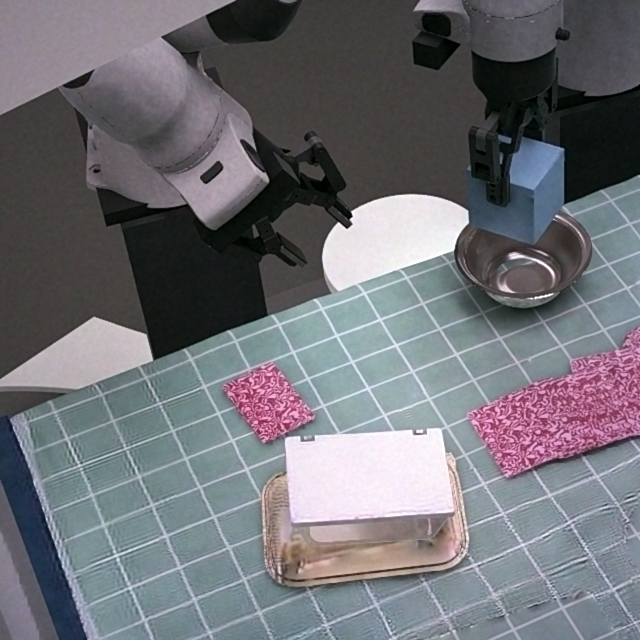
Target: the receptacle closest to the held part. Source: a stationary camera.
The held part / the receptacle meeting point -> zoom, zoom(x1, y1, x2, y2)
zoom(410, 90, 640, 320)
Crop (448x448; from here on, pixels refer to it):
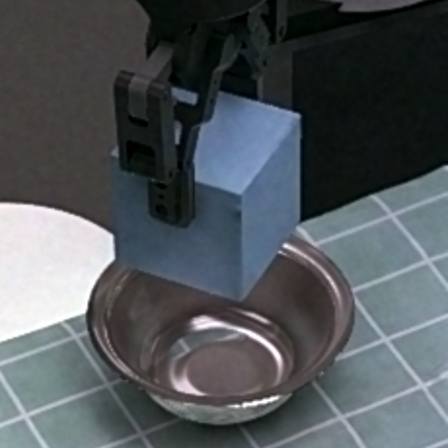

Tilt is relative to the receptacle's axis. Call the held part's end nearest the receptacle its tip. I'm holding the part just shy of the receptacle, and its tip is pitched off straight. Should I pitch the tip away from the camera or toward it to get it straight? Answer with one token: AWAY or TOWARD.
AWAY

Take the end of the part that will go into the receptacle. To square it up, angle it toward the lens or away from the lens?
Away from the lens

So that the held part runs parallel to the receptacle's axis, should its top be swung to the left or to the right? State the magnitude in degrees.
Left, 1 degree

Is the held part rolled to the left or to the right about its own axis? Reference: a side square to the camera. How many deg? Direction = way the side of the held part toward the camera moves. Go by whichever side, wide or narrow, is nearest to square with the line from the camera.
Left, 27 degrees

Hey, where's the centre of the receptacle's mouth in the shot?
(219, 311)

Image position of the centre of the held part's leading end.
(207, 242)

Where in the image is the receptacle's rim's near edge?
(221, 405)

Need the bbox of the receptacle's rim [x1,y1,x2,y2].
[90, 224, 350, 404]

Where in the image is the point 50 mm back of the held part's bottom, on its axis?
(207, 164)

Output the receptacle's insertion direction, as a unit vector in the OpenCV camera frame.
[0.10, 0.68, 0.72]

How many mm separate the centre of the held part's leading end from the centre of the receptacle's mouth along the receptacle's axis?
47.7 mm

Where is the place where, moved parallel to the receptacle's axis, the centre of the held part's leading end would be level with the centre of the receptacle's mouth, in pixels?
(209, 310)

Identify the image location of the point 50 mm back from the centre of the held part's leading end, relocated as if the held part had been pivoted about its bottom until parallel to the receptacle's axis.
(205, 167)
